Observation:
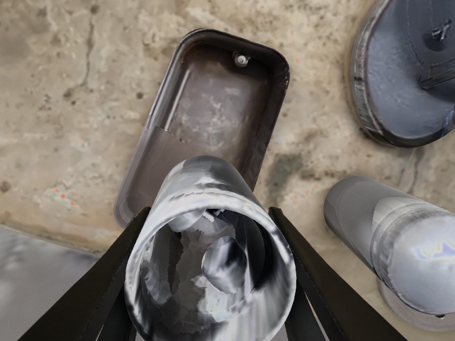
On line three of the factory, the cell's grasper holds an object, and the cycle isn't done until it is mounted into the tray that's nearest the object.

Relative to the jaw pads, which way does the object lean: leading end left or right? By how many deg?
1 degree right

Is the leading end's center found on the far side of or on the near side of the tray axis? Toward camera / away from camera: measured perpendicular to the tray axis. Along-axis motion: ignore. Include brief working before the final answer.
Leading end at (202, 198), tray at (200, 143)
Gap along the axis ≈ 22.3 mm
Pushed straight in, it lands at (203, 183)
Its miss has a component of 39.4 px to the far side
Scale that way ≈ 1.3 px/mm
Offset = 39.4 / 1.3 = 30.3 mm
=> far side

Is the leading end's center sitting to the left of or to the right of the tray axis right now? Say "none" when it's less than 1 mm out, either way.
right

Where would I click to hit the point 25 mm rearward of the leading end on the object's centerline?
(200, 222)

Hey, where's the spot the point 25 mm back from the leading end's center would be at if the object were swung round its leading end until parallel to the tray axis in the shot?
(200, 221)
